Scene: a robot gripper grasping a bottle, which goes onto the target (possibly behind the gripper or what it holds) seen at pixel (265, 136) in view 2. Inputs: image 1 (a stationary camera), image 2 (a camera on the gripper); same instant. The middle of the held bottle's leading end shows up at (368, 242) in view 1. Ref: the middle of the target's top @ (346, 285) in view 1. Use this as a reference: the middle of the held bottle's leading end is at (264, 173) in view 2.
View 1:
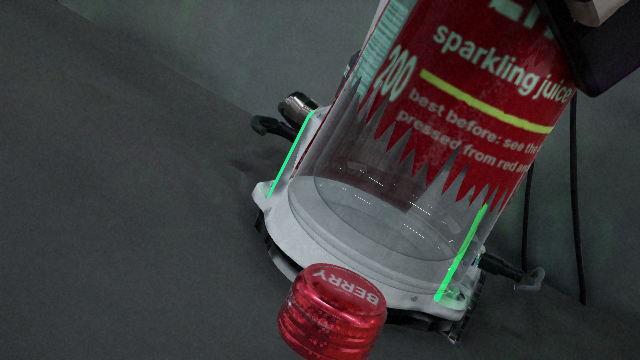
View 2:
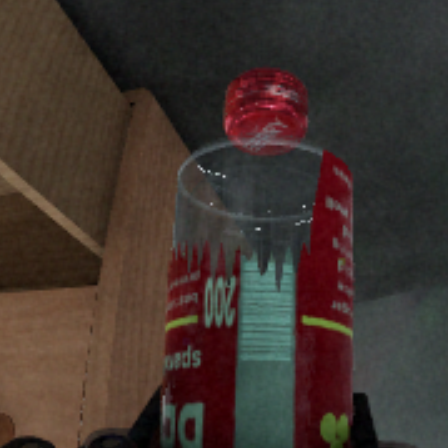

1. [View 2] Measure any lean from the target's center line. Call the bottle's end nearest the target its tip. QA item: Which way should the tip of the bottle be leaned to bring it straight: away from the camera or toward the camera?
The tip should be leaned 5° away from the camera.
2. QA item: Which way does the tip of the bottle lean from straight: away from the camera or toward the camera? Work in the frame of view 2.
The tip leans 5° toward the camera.
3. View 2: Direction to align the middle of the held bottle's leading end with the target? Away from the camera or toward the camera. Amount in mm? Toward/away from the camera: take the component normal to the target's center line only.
toward, 0.7 mm
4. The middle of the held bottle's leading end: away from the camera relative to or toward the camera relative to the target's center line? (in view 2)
away
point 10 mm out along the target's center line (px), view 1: (361, 256)
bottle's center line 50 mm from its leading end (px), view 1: (459, 83)
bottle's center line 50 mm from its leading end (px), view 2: (258, 331)
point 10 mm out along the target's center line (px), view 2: (264, 160)
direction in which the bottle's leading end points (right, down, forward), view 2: [0.02, -0.96, 0.29]
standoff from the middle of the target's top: 14.2 mm
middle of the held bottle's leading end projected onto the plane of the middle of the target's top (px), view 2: (266, 137)
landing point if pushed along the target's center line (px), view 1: (348, 285)
